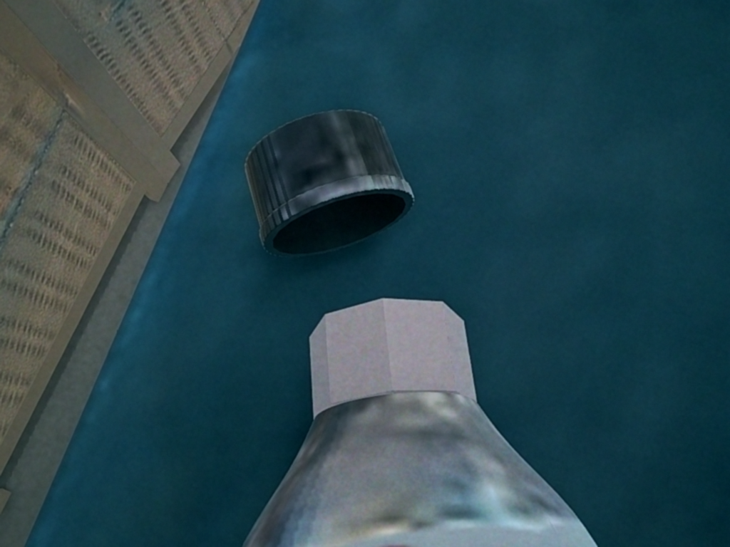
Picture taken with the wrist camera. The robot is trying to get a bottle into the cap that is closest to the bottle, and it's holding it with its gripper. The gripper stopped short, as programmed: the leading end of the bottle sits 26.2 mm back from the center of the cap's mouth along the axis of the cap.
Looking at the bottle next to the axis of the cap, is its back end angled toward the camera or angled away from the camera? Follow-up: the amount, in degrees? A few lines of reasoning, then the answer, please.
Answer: If it were straight, the bottle would be seen about 81° from end-on
It's seen about 69° from end-on
Its back end leans 81 - 69 = 12° toward the camera, so its leading end points away from the camera
Final answer: Toward, 12°
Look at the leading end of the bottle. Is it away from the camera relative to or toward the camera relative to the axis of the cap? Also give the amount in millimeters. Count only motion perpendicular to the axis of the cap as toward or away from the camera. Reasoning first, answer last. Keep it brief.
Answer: Leading end at x=386, y=328, cap at x=339, y=225
Gap along the axis ≈ 26.2 mm
Pushed straight in, it lands at x=342, y=199
Its miss has a component of 23.3 px toward the camera
Scale that way ≈ 1.67 px/mm
Offset = 23.3 / 1.67 = 14.0 mm
Final answer: Toward, 14.0 mm
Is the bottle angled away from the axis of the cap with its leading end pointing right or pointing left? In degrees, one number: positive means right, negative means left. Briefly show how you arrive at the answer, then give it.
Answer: Leading end at x=386, y=328
30 mm back along its center line: x=404, y=501
If it were straight, that would be at x=442, y=493
The difference has a component of 37.2 px left
At about 6.01 px/mm, that's 37.2 / 6.01 = 6.2 mm
Its back end leans asin(6.2 / 30) = 12° that way, so its leading end points right
Final answer: 12
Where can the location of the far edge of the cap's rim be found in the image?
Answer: x=346, y=244
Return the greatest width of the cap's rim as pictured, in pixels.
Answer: 139 px
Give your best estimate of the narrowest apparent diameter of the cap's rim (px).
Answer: 44 px
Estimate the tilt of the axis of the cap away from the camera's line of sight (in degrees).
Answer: 71°
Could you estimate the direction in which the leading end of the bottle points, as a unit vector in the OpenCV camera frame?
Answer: [-0.09, -0.90, 0.43]
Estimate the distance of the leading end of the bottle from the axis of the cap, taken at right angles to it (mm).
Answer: 14.1 mm
